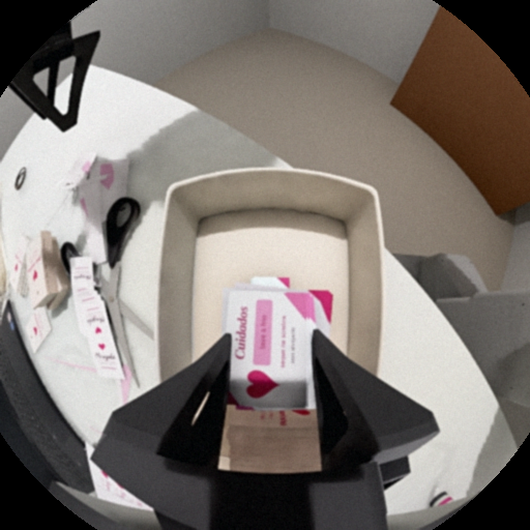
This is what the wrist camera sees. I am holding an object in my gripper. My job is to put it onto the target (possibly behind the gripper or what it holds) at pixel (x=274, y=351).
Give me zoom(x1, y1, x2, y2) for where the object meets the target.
zoom(160, 220, 380, 440)
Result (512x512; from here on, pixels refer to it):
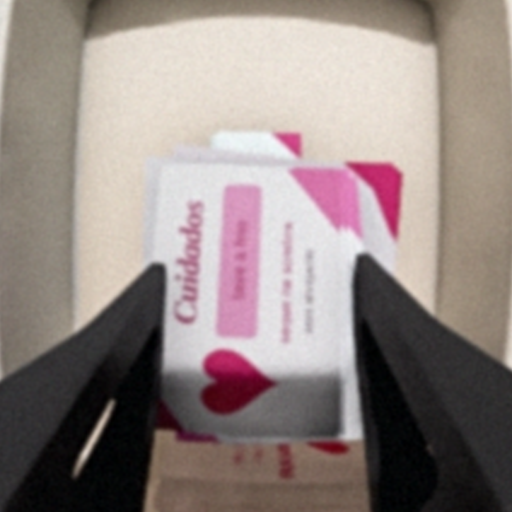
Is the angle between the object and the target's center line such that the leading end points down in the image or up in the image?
Down
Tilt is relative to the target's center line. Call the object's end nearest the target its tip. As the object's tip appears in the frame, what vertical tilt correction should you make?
Tip tilted up
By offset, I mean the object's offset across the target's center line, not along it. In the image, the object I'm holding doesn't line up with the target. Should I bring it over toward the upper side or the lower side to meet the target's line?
lower
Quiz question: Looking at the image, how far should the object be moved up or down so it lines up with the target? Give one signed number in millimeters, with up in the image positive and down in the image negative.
-5.7 mm
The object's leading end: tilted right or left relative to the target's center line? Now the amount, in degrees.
2° right
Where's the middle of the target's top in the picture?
(266, 306)
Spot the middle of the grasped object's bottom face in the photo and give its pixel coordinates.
(271, 306)
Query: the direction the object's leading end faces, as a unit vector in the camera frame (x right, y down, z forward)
[0.06, 0.46, 0.89]
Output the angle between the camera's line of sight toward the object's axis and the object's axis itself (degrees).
4
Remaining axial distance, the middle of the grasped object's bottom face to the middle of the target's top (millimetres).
Unclear when looking along the axis: roughly 19 to 34 mm. A look from the side would help.
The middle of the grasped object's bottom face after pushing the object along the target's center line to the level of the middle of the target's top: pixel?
(270, 286)
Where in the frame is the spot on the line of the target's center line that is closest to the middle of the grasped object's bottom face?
(267, 329)
